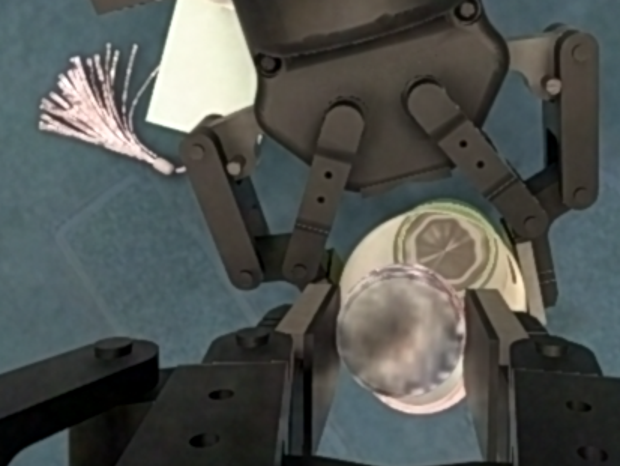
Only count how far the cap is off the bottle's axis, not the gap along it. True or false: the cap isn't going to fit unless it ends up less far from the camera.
False
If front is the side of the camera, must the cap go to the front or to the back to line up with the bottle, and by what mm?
To the back, 9 mm.
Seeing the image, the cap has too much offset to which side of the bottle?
The left
